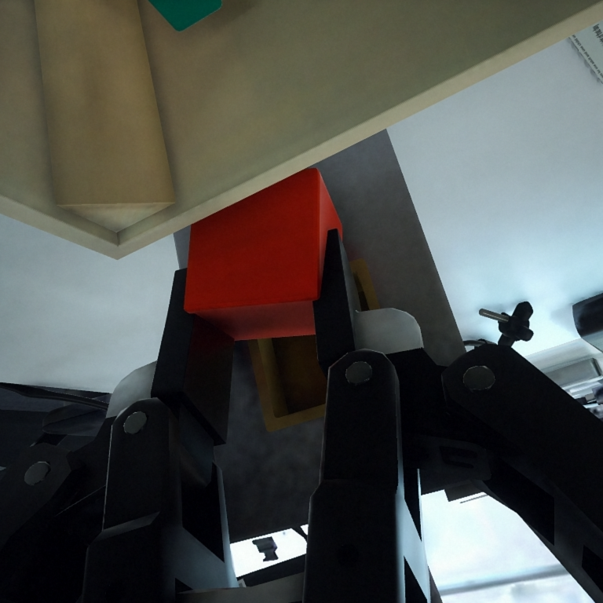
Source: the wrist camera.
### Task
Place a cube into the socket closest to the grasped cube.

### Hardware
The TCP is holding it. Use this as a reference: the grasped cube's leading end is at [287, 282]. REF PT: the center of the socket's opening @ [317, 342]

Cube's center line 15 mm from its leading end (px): [270, 259]
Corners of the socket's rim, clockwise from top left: [249, 303], [357, 269], [392, 385], [274, 418]
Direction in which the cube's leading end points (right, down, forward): [0.25, 0.32, 0.91]
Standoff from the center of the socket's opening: 5.1 mm
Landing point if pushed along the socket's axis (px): [292, 288]
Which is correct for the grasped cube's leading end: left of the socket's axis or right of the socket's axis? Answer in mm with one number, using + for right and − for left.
-6.6
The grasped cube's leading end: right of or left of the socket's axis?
Left
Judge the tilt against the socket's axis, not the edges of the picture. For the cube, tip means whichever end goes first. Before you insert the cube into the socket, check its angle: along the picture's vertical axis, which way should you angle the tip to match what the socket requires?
Up
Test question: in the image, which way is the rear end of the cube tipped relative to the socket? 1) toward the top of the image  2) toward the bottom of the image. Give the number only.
1
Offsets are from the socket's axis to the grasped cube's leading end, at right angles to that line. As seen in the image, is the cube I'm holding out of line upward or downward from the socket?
upward
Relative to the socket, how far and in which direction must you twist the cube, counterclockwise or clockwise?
Twist it 14.2° counterclockwise.
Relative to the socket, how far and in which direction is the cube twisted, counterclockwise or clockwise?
It's twisted 14.2° clockwise.
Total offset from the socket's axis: 16.6 mm
